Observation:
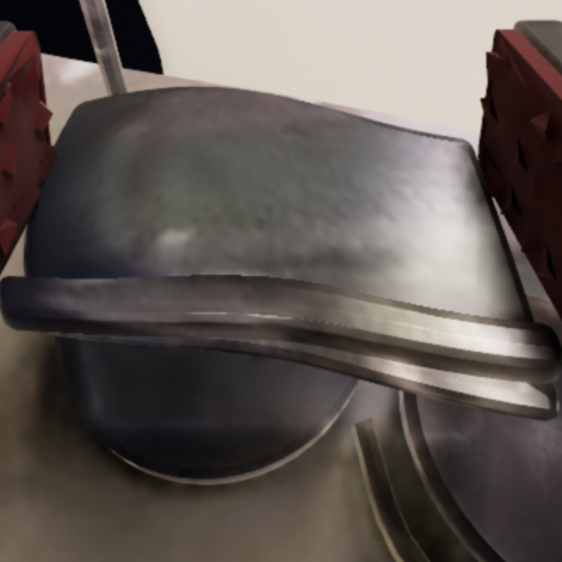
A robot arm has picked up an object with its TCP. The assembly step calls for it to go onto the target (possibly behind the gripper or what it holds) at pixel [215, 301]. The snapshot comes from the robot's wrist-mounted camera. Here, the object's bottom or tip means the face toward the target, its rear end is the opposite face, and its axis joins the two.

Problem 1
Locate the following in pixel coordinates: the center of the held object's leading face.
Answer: (276, 217)
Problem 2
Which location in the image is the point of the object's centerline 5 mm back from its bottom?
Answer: (277, 185)
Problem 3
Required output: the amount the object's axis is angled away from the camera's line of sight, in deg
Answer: 36°
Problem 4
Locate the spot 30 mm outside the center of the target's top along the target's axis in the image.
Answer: (195, 199)
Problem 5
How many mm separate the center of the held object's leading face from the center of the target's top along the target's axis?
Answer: 26.1 mm
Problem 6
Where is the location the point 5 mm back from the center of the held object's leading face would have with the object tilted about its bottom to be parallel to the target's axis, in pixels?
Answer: (276, 195)
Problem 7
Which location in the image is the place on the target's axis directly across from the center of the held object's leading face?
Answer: (198, 216)
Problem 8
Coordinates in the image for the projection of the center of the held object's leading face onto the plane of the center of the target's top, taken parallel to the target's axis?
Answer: (276, 301)
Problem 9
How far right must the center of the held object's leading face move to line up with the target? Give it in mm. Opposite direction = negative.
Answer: -7.9
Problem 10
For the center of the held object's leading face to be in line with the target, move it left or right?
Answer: left
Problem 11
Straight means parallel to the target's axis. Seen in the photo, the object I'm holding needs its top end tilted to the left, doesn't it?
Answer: Yes
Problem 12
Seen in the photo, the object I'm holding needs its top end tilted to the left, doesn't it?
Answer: Yes
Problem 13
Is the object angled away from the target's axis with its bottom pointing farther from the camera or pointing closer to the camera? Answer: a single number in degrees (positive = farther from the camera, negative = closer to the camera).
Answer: -12
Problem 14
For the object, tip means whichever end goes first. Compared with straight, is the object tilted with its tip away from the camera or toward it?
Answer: It's tilted with its tip toward the camera.
